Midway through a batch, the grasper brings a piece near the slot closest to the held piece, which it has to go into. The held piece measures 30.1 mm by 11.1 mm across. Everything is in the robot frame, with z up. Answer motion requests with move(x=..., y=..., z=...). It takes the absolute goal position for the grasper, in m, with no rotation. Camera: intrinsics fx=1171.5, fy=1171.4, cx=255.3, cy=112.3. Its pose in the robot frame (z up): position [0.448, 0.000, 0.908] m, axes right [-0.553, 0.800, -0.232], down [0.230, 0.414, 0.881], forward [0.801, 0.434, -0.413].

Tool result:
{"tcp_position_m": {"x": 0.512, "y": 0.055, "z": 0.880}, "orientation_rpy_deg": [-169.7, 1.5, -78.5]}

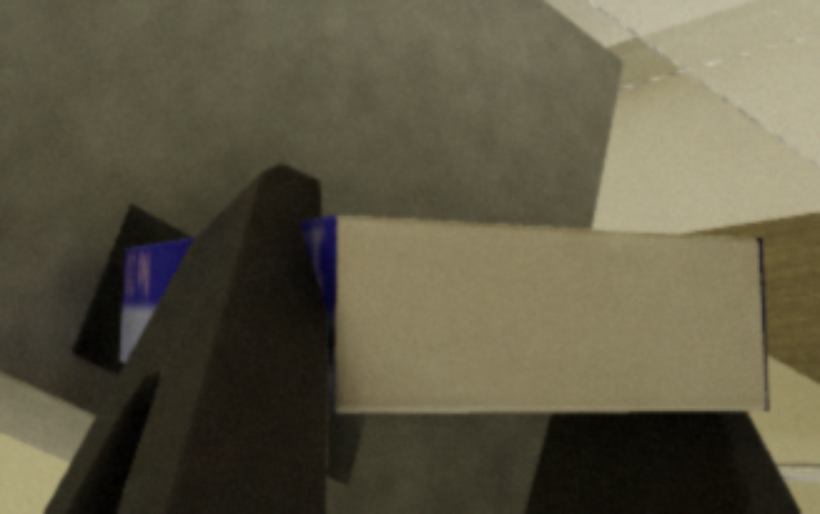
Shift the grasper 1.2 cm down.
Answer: move(x=0.512, y=0.055, z=0.868)

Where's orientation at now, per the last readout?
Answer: [-169.7, 1.5, -78.5]

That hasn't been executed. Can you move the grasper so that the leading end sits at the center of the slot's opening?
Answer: move(x=0.516, y=0.056, z=0.884)
